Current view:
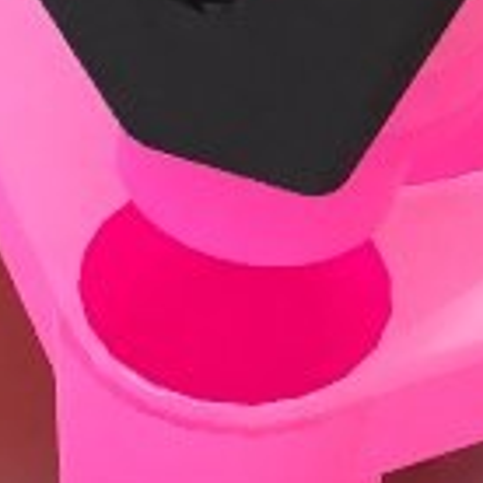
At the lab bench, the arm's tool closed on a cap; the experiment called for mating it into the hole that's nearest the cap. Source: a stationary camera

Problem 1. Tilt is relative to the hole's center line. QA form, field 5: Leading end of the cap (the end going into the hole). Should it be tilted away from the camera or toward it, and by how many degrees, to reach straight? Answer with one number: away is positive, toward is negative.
-2.6°

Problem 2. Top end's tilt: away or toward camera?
toward

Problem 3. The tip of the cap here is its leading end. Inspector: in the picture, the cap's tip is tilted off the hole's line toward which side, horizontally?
Left

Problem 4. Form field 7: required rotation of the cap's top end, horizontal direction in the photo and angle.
Left, 4.9°

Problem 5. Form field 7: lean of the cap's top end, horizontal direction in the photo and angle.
Right, 4.9°

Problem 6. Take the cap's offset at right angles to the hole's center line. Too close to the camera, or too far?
Too far.

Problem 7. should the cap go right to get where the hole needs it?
no

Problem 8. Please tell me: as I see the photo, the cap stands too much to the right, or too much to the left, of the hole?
Too much to the right
